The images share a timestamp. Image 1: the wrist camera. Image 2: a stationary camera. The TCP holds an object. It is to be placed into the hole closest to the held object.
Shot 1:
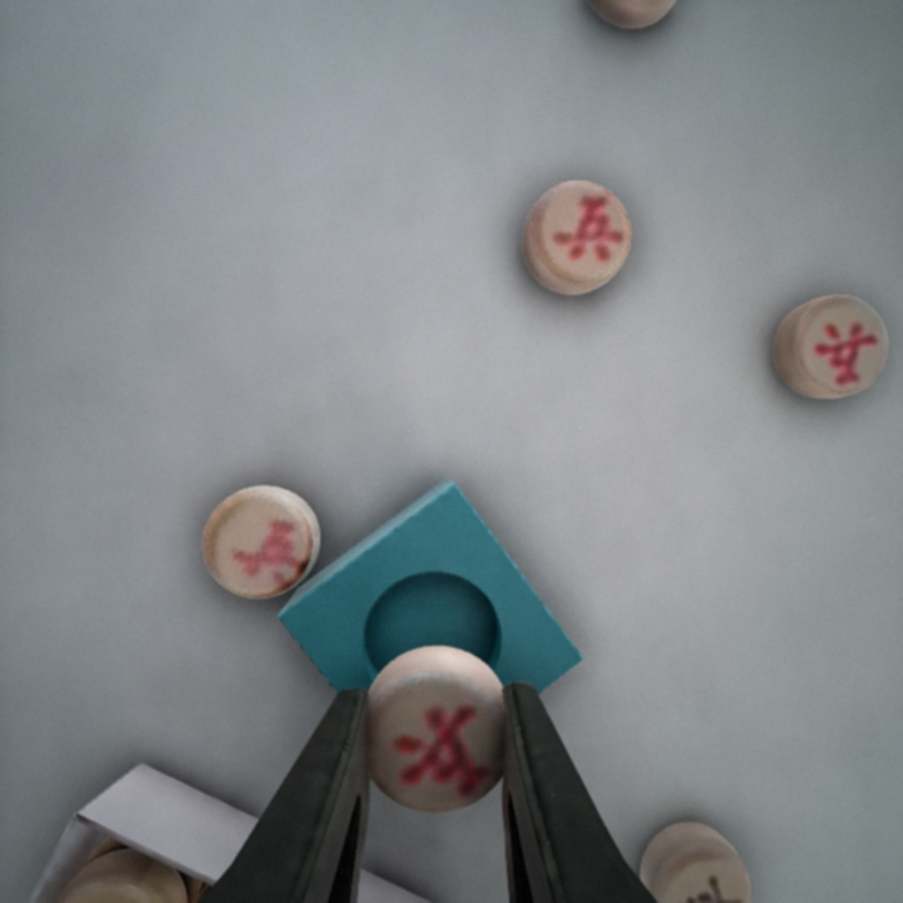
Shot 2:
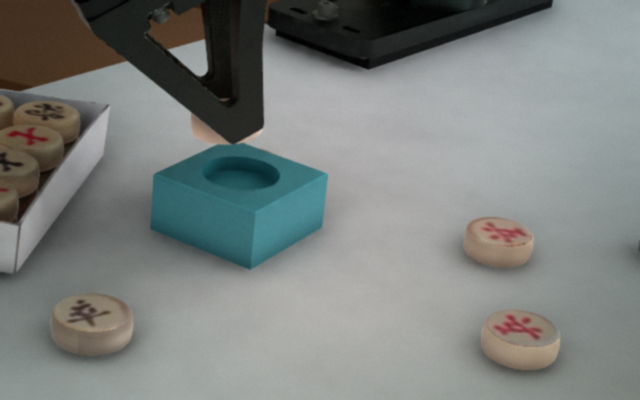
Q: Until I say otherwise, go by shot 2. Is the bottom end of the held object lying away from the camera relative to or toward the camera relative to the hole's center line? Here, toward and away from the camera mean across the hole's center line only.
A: toward

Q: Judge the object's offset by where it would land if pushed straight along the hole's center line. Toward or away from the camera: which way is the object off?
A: Toward the camera

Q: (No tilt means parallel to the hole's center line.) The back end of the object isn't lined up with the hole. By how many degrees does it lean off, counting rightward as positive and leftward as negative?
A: -6°

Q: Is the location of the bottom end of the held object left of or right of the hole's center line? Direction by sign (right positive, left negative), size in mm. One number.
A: -6.2

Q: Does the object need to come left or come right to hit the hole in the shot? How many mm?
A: Right, 6.2 mm

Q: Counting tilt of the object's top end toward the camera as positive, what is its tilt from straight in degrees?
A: -3°

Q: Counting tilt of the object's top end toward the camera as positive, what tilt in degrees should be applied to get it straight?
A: 3°
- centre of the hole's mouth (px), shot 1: (432, 641)
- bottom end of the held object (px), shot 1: (437, 710)
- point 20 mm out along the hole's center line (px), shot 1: (437, 682)
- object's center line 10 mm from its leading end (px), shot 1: (435, 745)
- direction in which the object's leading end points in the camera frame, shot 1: [-0.01, -0.10, 0.99]
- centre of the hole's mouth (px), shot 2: (240, 172)
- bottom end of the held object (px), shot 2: (227, 133)
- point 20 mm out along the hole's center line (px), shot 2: (244, 124)
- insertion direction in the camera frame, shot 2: [-0.10, 0.90, 0.42]
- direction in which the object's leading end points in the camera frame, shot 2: [0.01, 0.92, 0.39]
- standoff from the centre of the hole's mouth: 16.5 mm
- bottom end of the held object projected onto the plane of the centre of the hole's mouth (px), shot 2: (224, 173)
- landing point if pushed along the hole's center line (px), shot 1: (432, 671)

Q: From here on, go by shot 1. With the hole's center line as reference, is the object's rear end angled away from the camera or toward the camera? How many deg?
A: away, 5°

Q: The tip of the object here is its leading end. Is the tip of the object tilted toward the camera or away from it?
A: toward
